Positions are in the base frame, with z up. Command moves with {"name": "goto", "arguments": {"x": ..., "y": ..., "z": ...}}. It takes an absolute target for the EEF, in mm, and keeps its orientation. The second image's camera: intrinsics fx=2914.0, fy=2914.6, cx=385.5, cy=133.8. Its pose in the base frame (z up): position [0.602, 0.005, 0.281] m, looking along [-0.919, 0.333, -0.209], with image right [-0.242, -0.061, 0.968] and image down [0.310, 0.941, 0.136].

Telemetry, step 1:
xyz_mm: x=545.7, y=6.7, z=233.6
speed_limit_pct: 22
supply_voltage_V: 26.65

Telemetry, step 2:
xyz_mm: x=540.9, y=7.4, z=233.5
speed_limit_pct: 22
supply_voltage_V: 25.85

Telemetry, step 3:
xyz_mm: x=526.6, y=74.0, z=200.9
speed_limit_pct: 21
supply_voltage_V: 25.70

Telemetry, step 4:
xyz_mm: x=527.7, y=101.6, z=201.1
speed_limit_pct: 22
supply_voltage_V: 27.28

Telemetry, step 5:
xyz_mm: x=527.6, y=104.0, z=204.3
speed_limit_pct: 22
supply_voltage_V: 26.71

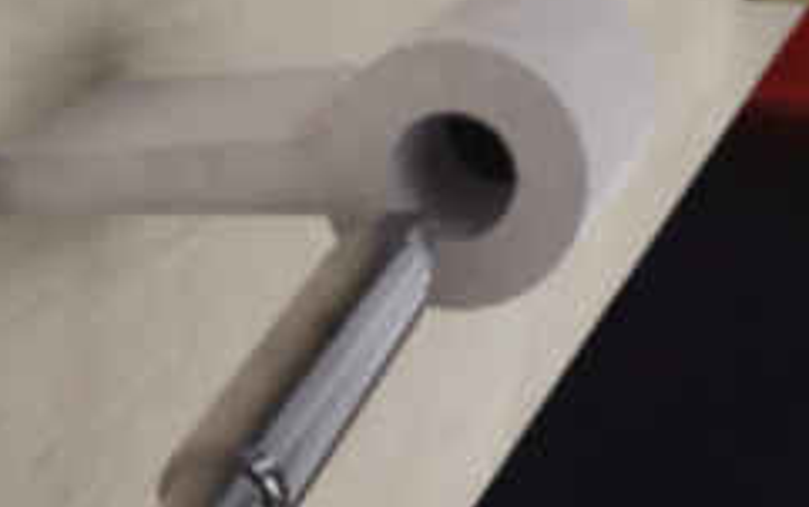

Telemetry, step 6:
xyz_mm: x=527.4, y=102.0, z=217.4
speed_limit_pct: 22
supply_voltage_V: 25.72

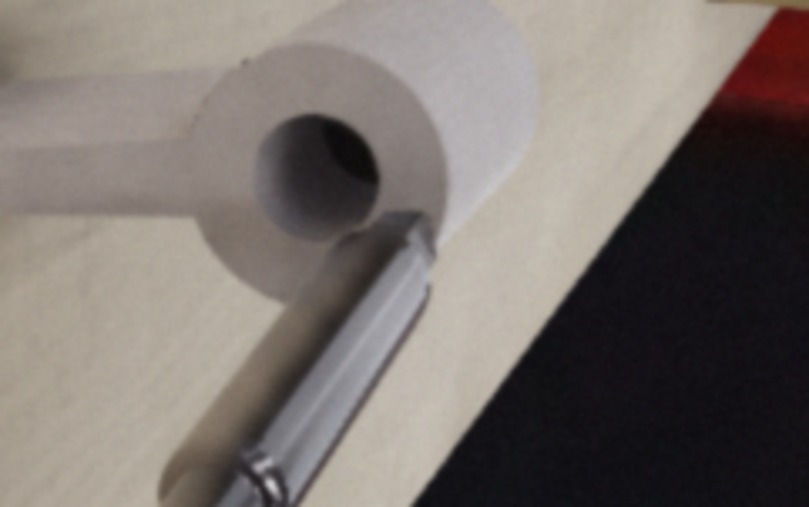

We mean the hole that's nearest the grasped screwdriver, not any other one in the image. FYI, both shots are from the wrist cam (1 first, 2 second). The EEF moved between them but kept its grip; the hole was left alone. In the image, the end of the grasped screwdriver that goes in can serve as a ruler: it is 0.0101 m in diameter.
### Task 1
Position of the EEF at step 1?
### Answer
x=545.7, y=6.7, z=233.6
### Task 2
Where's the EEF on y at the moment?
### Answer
102.0 mm
